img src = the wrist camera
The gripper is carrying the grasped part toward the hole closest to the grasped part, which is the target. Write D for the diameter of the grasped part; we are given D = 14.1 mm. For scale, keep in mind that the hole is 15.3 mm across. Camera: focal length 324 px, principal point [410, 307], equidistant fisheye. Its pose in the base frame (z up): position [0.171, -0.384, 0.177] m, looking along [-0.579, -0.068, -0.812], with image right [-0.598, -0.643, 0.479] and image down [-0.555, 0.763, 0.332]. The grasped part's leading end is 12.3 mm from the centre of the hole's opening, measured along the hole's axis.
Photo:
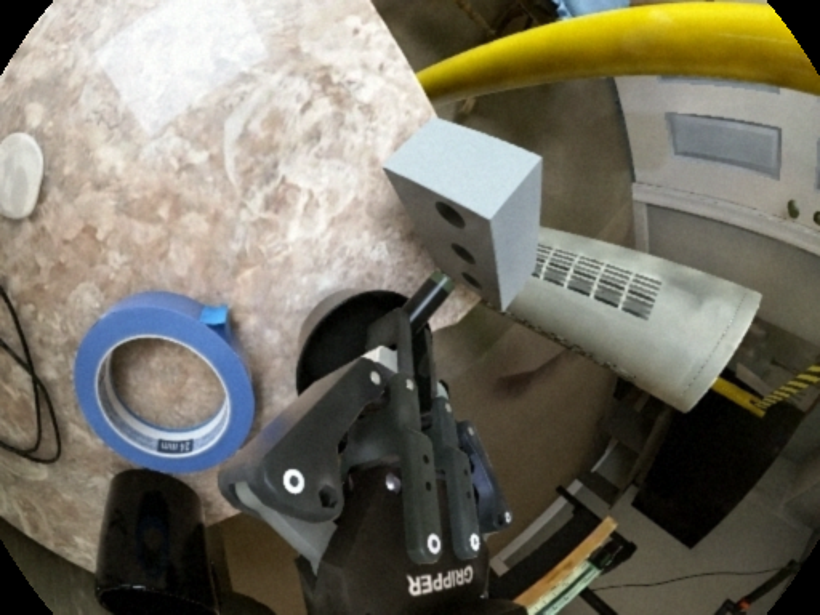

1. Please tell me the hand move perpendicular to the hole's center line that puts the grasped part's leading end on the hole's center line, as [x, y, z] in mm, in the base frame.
[5.6, 0.0, 6.0]
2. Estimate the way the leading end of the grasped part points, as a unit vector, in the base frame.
[0.02, -1.00, 0.03]
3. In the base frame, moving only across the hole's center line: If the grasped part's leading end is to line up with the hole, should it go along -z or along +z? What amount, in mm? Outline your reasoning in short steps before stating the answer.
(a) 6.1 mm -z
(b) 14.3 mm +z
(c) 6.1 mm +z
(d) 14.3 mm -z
Move right ≈ -0.8 mm, along [-0.80, 0.00, 0.60]
Move farther from the camera ≈ -8.2 mm, along [-0.60, 0.00, -0.80]
z: -0.8 × 0.6 + -8.2 × -0.8 = 6.1 mm
So: c
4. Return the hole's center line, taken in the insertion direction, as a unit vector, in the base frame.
[0.00, -1.00, 0.00]
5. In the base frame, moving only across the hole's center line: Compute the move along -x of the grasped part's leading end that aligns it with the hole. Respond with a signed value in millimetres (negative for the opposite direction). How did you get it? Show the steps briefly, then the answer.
Move right ≈ -0.8 mm, along [-0.80, 0.00, 0.60]
Move farther from the camera ≈ -8.2 mm, along [-0.60, 0.00, -0.80]
x: -0.8 × -0.8 + -8.2 × -0.6 = 5.6 mm
So: -5.6
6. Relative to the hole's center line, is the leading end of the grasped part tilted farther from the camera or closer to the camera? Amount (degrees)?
closer, 2°
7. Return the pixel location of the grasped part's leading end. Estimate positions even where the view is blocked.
[446, 276]
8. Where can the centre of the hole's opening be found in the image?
[463, 253]
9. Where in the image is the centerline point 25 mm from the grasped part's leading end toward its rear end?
[414, 314]
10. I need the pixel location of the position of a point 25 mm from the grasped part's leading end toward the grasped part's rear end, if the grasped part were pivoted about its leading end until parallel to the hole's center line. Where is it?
[414, 314]
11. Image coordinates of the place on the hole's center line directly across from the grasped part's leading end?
[447, 272]
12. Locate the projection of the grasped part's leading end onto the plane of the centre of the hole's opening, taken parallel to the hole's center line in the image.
[461, 258]
